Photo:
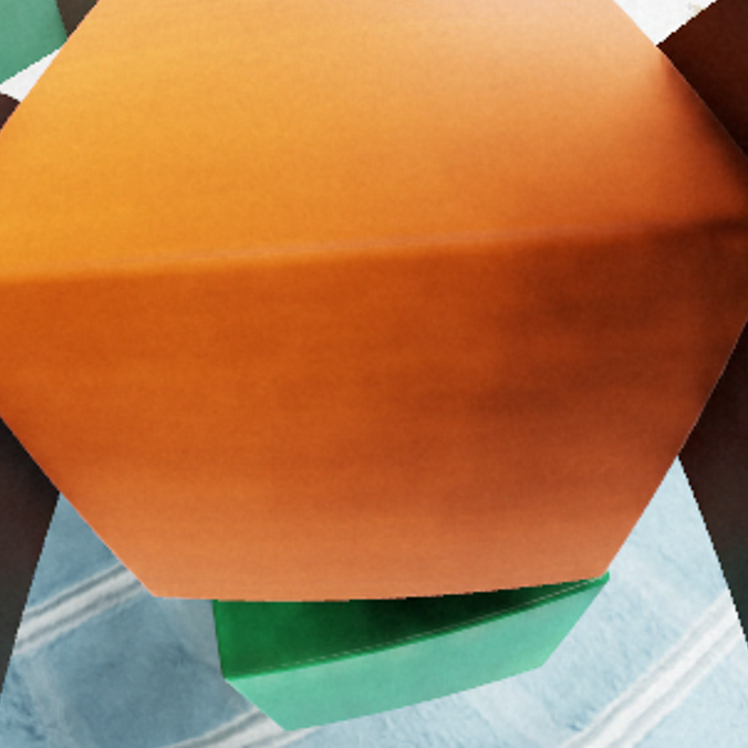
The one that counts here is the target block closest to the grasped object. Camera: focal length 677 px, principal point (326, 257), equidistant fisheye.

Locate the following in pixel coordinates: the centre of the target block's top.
(375, 469)
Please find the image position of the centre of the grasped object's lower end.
(371, 412)
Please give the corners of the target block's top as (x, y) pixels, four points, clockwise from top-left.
(185, 369), (485, 303), (615, 577), (218, 681)
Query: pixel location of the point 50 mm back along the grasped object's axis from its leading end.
(331, 32)
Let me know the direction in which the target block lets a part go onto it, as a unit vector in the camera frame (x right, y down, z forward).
[0.10, 0.74, 0.67]
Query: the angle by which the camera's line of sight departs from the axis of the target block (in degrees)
30°
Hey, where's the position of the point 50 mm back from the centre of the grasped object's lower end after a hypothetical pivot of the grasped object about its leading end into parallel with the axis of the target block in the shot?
(330, 31)
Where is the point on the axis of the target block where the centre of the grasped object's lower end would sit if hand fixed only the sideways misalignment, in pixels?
(371, 425)
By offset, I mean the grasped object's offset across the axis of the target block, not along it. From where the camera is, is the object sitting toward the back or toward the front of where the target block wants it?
back
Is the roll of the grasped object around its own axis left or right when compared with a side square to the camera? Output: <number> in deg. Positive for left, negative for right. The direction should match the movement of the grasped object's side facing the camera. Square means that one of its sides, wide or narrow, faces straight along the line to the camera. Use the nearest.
3
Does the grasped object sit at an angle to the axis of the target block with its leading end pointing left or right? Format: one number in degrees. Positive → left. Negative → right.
0
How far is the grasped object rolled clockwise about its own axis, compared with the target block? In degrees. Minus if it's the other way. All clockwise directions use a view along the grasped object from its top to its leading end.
12
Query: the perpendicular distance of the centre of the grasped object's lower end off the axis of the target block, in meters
0.002 m
